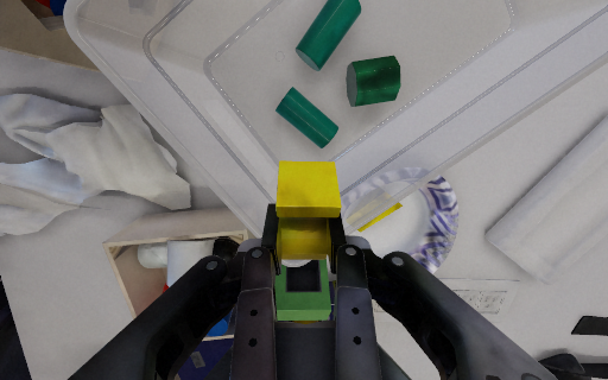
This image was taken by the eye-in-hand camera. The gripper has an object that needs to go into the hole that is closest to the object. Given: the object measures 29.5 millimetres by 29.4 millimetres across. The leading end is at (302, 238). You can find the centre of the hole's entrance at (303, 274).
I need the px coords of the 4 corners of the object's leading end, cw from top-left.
(281, 220), (322, 220), (326, 260), (280, 260)

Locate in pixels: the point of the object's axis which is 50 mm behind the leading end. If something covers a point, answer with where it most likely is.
(307, 192)

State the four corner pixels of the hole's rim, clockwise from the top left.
(287, 259), (318, 259), (320, 290), (286, 291)

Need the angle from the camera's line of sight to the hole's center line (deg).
23.2°

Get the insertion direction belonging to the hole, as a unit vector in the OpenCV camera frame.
[-0.06, 0.68, 0.73]

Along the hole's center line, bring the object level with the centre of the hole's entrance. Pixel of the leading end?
(298, 283)

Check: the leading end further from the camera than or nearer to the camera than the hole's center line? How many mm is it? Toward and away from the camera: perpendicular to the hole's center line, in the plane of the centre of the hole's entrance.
nearer, 9.5 mm

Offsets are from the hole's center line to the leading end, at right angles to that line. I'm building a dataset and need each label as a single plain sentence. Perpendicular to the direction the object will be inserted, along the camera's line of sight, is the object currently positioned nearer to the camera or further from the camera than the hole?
It is positioned nearer to the camera.

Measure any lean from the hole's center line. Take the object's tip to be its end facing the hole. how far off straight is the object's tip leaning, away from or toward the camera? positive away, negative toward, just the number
+3.8°

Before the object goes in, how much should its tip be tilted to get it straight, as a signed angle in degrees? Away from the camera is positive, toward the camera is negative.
-3.8°

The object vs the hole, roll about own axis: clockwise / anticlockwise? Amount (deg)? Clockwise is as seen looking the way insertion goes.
clockwise, 0.2°

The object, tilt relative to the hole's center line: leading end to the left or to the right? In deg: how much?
right, 0.2°
